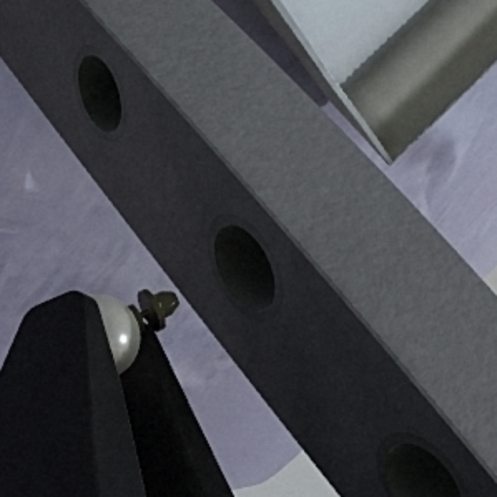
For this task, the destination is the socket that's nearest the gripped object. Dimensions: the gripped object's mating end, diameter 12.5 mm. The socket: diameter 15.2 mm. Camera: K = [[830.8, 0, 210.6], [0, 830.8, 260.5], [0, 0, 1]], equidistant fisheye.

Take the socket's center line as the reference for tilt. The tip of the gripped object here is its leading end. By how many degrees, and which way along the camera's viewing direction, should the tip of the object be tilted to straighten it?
8° away from the camera
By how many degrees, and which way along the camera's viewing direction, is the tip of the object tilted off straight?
8° toward the camera
